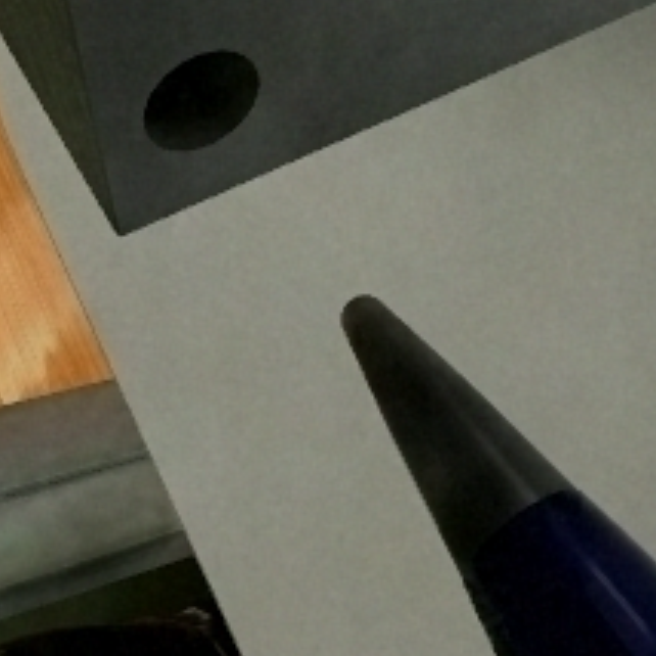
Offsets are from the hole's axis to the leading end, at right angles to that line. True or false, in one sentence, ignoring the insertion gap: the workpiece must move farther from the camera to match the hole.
False, it must not move farther from the camera.
